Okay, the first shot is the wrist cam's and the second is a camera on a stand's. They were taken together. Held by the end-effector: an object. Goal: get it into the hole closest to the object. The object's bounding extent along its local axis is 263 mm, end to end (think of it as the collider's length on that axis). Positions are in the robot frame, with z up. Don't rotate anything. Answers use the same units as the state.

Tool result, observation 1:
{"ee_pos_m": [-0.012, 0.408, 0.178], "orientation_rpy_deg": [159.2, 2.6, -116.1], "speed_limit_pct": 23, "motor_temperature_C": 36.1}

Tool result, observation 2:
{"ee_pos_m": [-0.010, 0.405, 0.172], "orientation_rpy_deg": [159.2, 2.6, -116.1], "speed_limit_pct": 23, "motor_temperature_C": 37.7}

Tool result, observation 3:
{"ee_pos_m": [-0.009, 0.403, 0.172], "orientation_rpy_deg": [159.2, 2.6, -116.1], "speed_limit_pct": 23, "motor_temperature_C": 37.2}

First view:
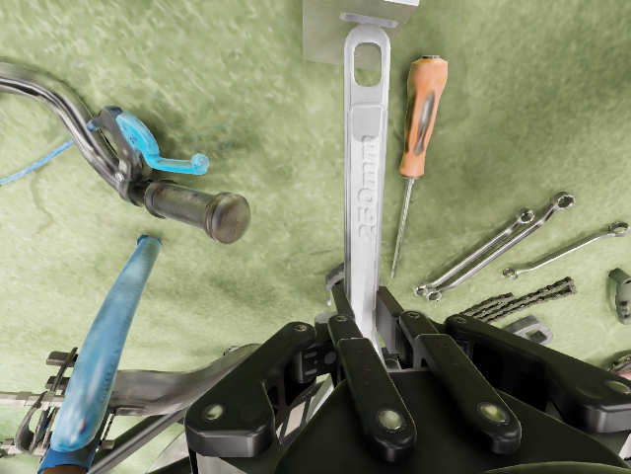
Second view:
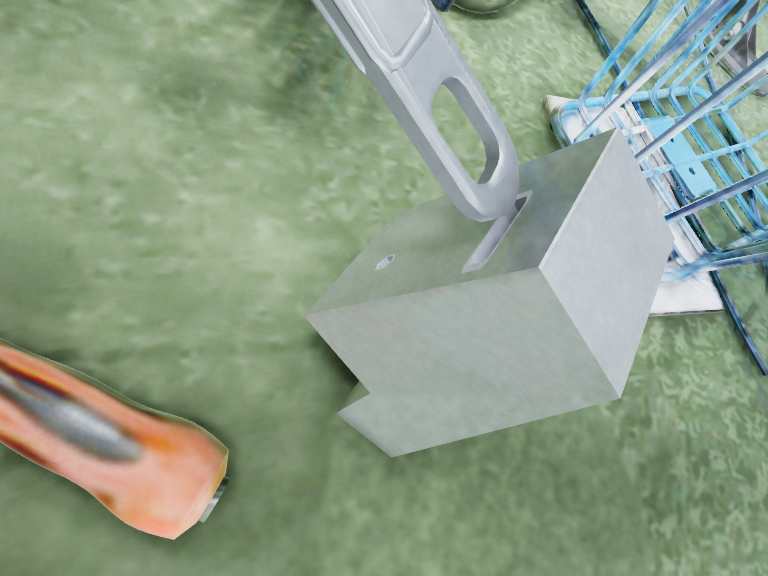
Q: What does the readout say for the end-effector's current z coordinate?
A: 0.172

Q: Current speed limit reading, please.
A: 23%

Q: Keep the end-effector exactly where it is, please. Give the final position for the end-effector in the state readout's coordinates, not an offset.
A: [-0.009, 0.403, 0.172]
